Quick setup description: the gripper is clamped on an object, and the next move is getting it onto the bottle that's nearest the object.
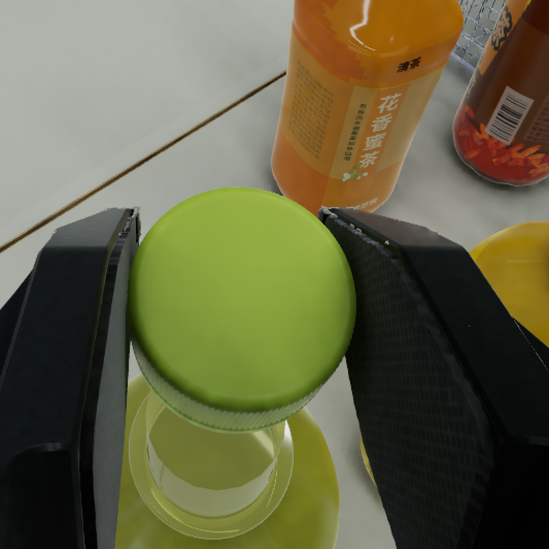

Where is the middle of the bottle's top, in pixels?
(216, 413)

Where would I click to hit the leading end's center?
(231, 325)

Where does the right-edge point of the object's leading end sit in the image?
(331, 342)

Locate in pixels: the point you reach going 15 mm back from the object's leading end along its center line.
(240, 294)

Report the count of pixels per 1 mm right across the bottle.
5.8

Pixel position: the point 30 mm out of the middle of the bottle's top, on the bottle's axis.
(226, 335)

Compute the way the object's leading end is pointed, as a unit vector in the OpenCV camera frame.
[-0.03, 0.51, 0.86]

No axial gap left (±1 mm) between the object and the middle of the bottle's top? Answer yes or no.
No

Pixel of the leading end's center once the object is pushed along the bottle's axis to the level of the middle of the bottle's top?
(222, 395)

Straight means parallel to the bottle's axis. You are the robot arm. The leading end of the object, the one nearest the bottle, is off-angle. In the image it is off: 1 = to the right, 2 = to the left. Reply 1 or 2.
2

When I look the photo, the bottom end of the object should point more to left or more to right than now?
right

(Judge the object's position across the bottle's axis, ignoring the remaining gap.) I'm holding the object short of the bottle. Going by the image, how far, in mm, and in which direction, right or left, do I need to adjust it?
0.6 mm, left

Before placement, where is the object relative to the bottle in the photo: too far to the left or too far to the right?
It's too far to the right.

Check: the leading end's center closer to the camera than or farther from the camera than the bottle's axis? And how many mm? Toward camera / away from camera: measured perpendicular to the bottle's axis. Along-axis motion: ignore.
Farther, 3.2 mm

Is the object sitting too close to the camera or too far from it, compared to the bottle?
Too far

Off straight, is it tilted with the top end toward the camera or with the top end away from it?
Top toward
